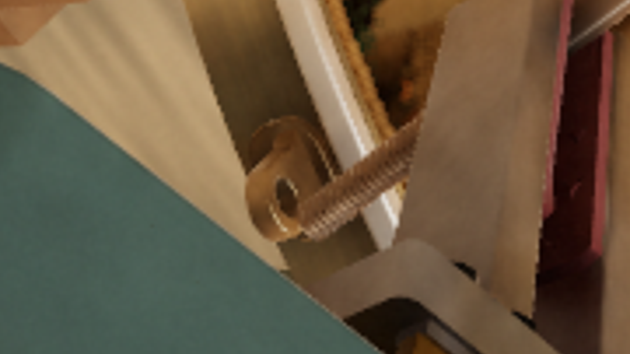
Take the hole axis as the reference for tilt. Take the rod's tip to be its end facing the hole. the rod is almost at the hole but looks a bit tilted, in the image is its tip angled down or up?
its tip is angled down.
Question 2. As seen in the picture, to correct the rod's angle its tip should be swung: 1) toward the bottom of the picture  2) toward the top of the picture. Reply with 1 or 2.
2
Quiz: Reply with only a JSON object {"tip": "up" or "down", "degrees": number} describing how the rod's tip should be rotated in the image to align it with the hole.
{"tip": "up", "degrees": 15}
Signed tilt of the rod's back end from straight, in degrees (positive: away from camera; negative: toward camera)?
-2°
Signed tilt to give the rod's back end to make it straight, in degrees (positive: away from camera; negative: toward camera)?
+2°
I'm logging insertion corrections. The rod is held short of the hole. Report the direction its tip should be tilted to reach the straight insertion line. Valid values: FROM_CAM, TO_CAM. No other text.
TO_CAM
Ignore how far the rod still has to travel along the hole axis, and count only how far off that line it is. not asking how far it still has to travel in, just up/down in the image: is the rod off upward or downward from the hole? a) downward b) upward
a
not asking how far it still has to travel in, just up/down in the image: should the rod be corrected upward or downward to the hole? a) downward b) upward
b
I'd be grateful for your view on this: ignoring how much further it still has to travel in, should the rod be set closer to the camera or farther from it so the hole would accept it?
farther
